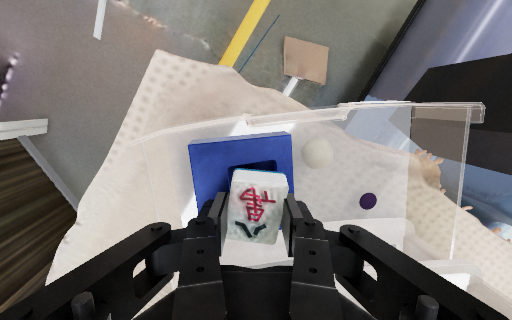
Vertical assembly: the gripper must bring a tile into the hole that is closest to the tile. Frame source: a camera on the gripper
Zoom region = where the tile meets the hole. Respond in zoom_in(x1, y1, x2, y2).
zoom_in(180, 130, 300, 250)
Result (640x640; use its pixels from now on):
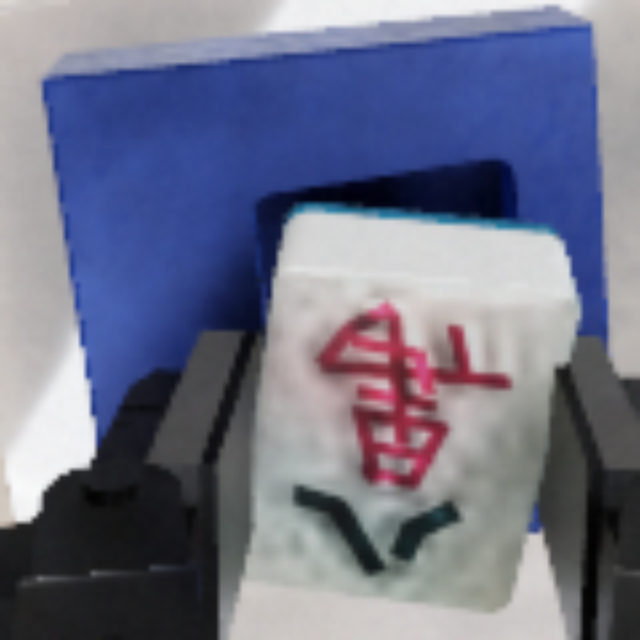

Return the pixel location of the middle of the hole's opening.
[397, 334]

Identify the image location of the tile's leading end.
[400, 362]

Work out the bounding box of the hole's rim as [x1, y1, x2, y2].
[248, 157, 535, 504]

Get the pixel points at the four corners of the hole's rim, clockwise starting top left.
[248, 186], [514, 157], [535, 472], [285, 504]

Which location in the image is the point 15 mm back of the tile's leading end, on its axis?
[400, 429]

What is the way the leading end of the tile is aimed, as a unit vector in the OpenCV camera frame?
[0.00, -0.37, 0.93]

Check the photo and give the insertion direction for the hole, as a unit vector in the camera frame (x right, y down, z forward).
[-0.10, -0.23, 0.97]

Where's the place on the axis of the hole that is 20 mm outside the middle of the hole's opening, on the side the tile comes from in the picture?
[413, 394]

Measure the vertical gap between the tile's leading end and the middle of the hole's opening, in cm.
0.90 cm

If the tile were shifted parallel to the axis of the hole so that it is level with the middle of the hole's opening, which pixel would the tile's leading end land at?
[393, 337]

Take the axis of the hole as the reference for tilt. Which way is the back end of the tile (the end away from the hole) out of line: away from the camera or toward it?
Away from the camera

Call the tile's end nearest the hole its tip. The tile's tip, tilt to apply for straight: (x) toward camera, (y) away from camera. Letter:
y

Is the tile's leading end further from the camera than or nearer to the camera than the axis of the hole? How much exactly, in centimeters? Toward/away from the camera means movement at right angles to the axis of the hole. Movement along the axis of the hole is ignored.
Further, 0.02 cm

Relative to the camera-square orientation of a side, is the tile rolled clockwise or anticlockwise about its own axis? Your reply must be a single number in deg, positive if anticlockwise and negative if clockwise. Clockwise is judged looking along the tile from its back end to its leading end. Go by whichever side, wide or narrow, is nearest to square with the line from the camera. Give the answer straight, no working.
-9

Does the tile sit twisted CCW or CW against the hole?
It sits twisted 13° CW.

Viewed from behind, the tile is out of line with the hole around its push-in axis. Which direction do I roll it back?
Counterclockwise

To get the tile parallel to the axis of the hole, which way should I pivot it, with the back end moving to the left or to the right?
Right

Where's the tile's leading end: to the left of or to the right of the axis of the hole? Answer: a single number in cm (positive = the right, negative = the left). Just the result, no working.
-0.05

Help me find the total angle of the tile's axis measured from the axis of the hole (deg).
11 deg
